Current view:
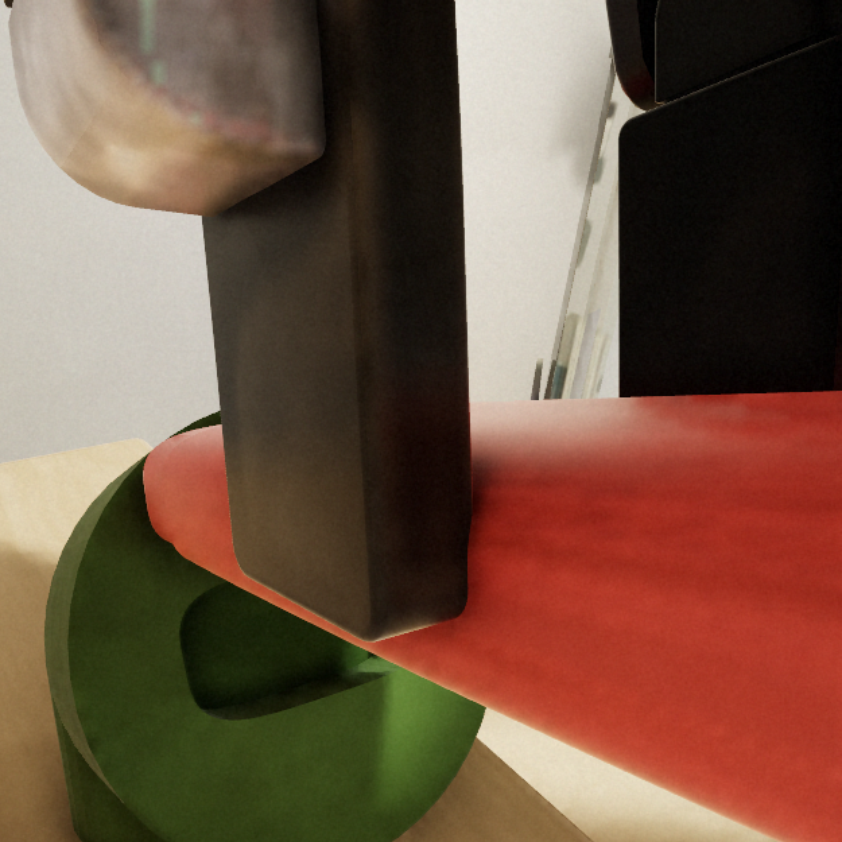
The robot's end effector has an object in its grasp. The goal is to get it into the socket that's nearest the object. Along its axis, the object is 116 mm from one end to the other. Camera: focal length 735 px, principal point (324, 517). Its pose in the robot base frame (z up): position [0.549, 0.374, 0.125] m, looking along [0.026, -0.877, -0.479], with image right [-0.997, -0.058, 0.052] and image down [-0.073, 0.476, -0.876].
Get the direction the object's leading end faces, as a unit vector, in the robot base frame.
[0.49, -0.80, -0.35]
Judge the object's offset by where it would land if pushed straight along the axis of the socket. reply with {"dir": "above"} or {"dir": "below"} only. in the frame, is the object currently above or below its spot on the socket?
{"dir": "above"}
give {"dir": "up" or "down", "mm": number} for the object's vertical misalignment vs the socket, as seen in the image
{"dir": "up", "mm": 25}
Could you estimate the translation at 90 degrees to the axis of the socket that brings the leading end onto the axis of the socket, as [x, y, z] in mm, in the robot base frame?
[-10.8, 9.6, -21.6]
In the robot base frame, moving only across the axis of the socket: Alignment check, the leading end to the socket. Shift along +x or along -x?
-x
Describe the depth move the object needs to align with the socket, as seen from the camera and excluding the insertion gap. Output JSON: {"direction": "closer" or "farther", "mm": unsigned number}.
{"direction": "farther", "mm": 6}
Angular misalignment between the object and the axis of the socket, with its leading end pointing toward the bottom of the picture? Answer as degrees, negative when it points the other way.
-13
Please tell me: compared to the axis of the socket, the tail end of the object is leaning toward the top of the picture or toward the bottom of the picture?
Down
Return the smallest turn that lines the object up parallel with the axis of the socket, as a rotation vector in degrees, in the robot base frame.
[11, 6, 2]
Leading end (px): (272, 476)
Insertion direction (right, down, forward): [-0.46, 0.11, 0.88]
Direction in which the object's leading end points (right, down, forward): [-0.46, -0.12, 0.88]
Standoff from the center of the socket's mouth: 5 mm
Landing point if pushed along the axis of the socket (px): (259, 481)
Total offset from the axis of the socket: 26 mm
